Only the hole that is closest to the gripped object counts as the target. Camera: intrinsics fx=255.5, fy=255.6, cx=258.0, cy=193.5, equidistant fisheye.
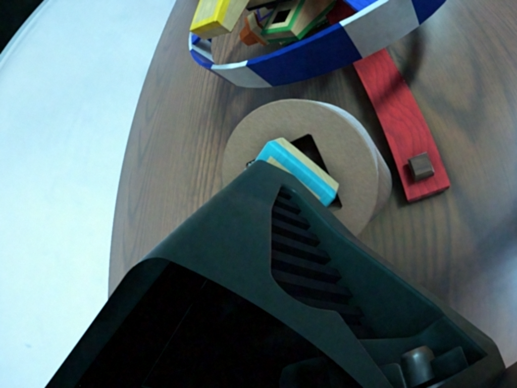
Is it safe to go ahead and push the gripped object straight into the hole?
Not yet. Roll the gripped object 26.8° clockwise, as seen from its rear end. Then slide it straight in.
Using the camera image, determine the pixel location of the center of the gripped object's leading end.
(289, 187)
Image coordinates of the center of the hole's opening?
(292, 185)
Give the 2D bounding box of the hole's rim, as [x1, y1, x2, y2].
[244, 132, 343, 229]
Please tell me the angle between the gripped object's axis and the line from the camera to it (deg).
24.3
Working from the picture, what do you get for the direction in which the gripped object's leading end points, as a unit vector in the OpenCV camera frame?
[0.40, -0.31, 0.86]
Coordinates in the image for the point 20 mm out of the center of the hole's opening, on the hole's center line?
(275, 199)
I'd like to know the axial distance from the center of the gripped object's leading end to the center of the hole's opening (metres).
0.0036
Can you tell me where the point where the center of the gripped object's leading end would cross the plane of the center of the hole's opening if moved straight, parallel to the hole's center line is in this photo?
(292, 184)
